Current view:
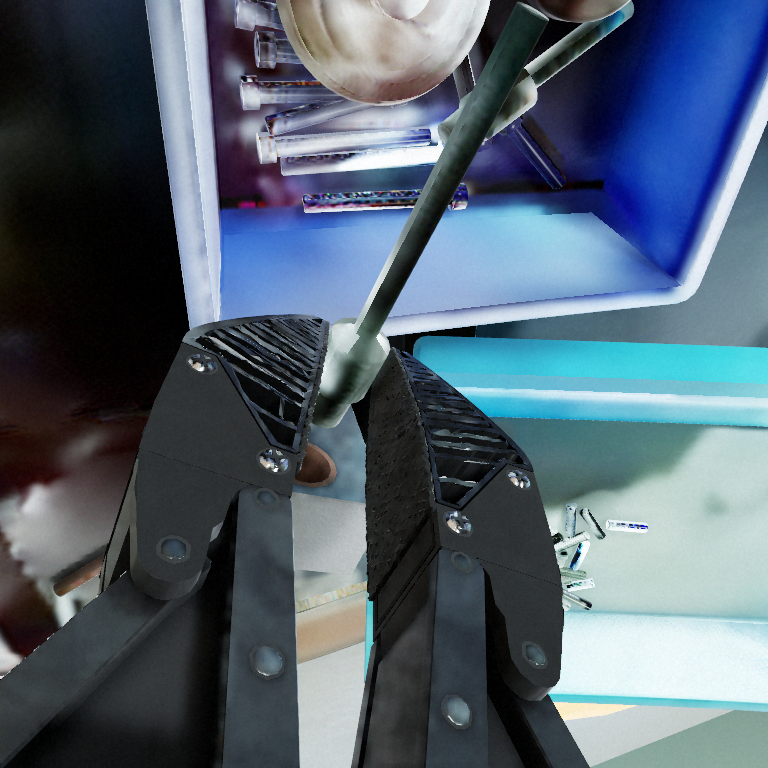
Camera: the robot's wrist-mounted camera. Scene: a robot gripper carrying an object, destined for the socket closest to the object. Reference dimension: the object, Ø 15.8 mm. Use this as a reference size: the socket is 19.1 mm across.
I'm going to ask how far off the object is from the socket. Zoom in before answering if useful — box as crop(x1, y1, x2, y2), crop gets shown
crop(130, 180, 540, 590)
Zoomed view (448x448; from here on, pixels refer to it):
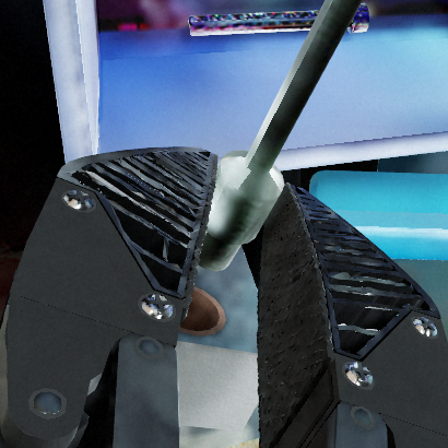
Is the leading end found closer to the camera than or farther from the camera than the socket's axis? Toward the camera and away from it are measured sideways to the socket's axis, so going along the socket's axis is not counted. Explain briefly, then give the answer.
Leading end at (210, 254), socket at (187, 307)
Gap along the axis ≈ 20.5 mm
Pushed straight in, it lands at (183, 313)
Its miss has a component of 7.0 px closer to the camera
Scale that way ≈ 2.1 px/mm
Offset = 7.0 / 2.1 = 3.3 mm
=> Closer
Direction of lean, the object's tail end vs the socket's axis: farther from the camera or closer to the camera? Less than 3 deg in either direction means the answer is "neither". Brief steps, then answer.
If it were straight, the object would be seen about 60° from end-on
It's seen about 44° from end-on
Its tail end leans 60 - 44 = 16° closer to the camera, so its leading end points farther from the camera
=> Closer
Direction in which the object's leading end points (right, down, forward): [-0.39, 0.65, 0.65]
